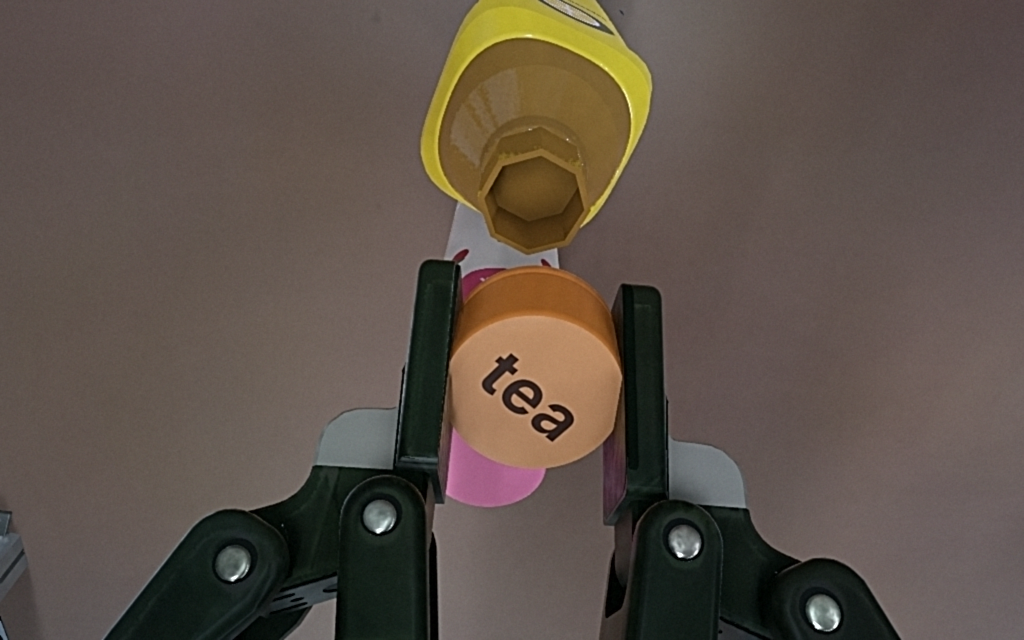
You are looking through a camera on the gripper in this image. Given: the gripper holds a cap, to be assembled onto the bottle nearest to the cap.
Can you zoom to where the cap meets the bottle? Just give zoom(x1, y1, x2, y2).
zoom(330, 90, 700, 460)
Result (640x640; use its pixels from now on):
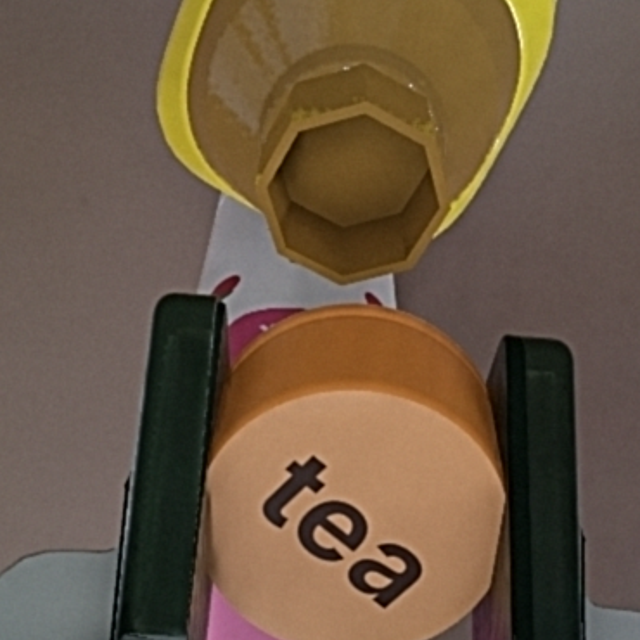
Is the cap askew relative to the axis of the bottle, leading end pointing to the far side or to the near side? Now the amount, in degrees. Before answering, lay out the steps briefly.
If it were straight, the cap would be seen about 34° from end-on
It's seen about 28° from end-on
Its back end leans 34 - 28 = 6° to the near side, so its leading end points to the far side
So: 6° to the far side
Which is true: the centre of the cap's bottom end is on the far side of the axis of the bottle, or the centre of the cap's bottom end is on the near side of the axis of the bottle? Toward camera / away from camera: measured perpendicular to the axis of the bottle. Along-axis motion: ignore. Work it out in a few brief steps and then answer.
Leading end at (352, 428), bottle at (353, 198)
Gap along the axis ≈ 35.2 mm
Pushed straight on, it lands at (351, 286)
Its miss has a component of 88.6 px to the far side
Scale that way ≈ 6.83 px/mm
Offset = 88.6 / 6.83 = 13.0 mm
So: Far side
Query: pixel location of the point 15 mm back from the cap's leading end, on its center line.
(351, 499)
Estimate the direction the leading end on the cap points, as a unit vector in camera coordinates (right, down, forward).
[0.04, -0.45, 0.89]
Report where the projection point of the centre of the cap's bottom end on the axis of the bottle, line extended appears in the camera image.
(355, 326)
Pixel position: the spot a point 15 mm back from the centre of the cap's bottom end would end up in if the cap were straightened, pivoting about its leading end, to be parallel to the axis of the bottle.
(353, 511)
